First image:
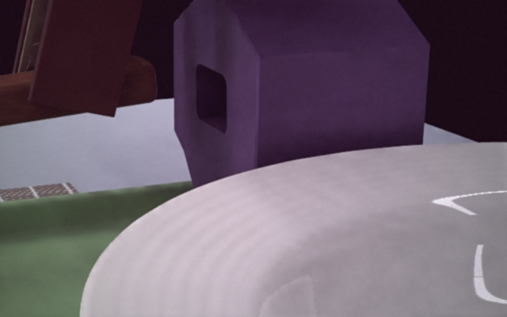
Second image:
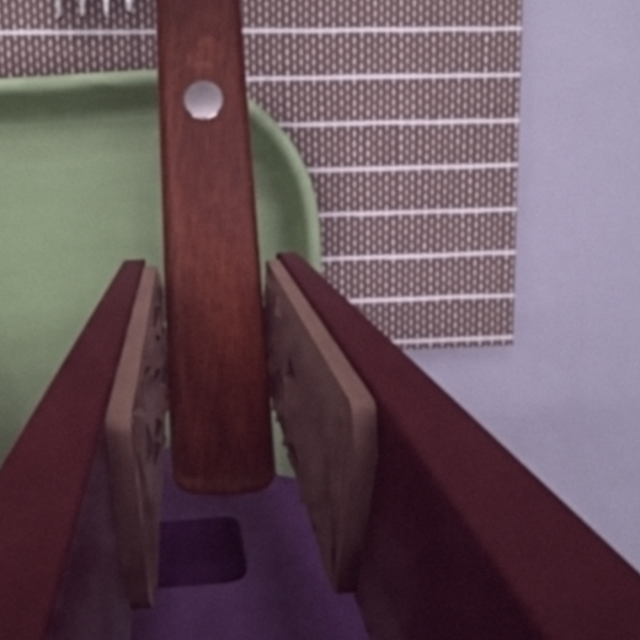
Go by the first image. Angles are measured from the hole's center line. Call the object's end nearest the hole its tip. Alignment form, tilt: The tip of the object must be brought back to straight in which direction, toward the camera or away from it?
The tip must be brought back 3° away from the camera.
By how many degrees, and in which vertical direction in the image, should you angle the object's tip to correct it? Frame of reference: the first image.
5° down
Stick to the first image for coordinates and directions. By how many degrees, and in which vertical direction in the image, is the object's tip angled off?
5° up
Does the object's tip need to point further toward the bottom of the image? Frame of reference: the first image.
Yes
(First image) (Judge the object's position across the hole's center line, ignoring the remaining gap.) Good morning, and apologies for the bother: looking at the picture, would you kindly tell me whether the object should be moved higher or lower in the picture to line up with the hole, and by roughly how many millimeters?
Lower, by 7 mm
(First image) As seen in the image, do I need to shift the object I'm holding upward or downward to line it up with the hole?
downward
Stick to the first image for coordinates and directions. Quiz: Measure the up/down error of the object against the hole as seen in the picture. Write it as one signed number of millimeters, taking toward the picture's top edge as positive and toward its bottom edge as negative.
+7 mm
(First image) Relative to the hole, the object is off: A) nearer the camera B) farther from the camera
B
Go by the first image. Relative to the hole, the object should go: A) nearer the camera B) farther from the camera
A
